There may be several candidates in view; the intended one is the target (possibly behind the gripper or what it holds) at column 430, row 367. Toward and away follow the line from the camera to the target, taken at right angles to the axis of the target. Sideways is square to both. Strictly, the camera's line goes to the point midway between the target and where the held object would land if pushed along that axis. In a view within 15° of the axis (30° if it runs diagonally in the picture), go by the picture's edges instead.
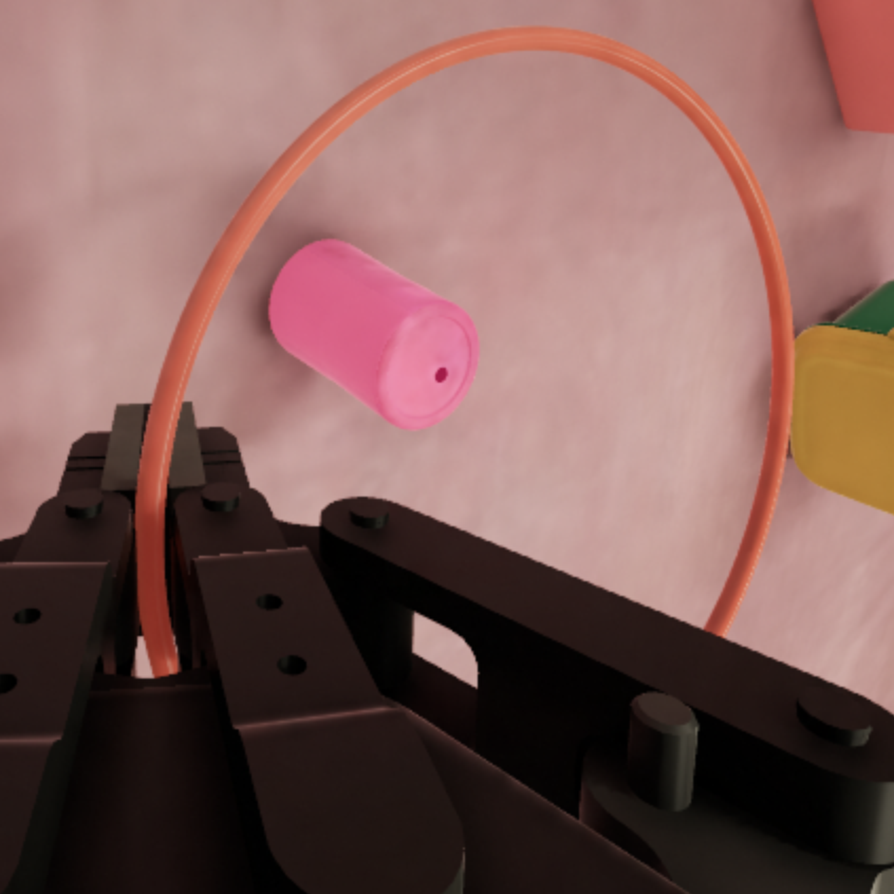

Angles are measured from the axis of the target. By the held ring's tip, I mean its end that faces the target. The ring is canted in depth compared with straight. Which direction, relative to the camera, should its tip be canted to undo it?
Toward the camera
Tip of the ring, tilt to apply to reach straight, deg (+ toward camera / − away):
5°
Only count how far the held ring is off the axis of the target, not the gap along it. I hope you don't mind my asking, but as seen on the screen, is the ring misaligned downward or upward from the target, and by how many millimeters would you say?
Downward, 5.6 mm
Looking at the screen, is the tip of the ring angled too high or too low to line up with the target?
Too low
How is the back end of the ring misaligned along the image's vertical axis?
Tilted up
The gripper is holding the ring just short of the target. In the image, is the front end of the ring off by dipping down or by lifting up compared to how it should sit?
down
